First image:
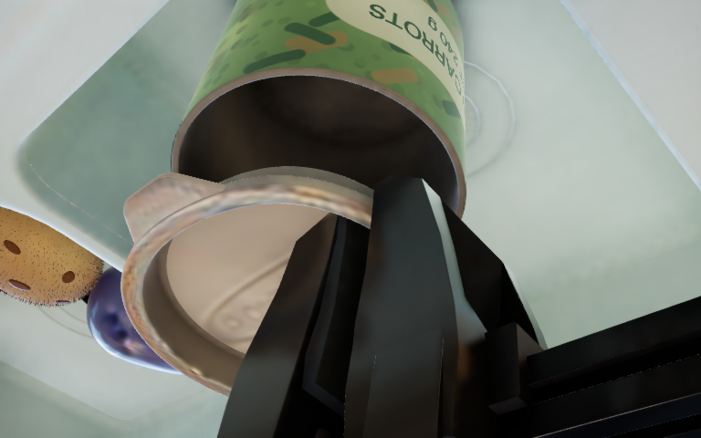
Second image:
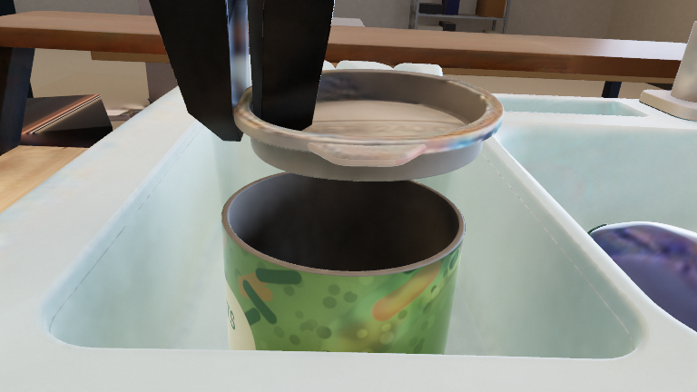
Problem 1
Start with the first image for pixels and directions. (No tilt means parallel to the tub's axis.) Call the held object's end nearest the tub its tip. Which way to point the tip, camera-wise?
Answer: Toward the camera.
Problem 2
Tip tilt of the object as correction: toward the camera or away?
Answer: As correction, the tip should be tilted 4° toward the camera.
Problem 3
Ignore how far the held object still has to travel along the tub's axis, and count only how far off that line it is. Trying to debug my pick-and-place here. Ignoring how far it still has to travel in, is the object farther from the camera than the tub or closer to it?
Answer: Farther
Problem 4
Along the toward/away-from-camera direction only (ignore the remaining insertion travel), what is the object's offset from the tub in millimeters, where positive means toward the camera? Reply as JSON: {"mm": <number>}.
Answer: {"mm": -5.6}
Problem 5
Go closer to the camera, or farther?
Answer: Closer.
